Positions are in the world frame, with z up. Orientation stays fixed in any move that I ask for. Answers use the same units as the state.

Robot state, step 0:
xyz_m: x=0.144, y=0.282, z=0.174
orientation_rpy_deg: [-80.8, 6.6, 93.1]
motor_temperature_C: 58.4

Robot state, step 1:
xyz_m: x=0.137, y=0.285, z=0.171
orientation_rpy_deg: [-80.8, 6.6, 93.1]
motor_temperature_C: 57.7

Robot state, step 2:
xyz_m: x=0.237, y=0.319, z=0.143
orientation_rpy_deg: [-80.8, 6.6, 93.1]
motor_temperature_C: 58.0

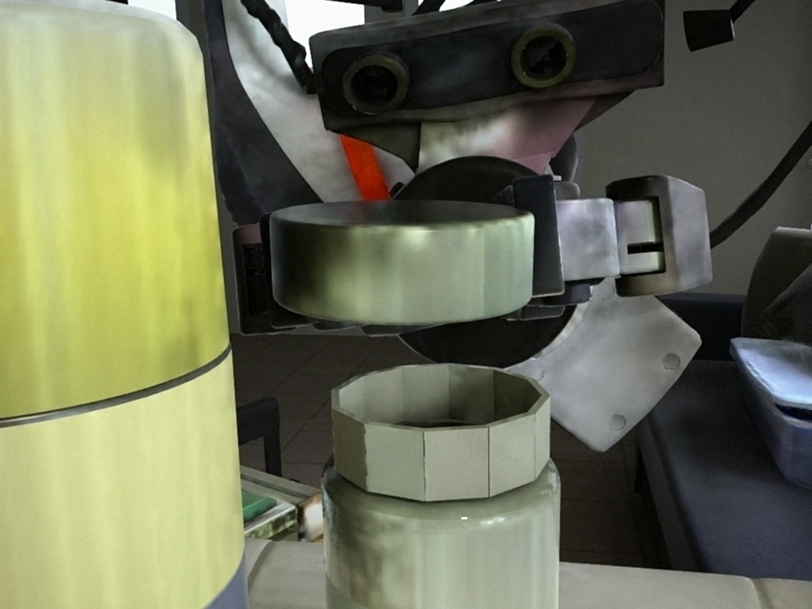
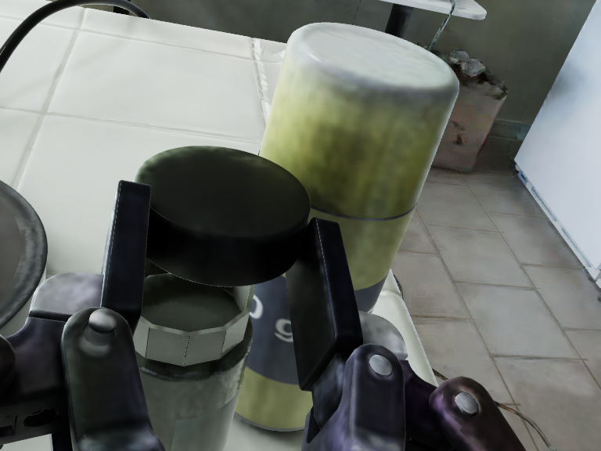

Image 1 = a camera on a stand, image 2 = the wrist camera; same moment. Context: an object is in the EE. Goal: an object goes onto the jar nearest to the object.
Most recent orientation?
[-80.8, 6.6, 93.1]

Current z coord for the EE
0.143
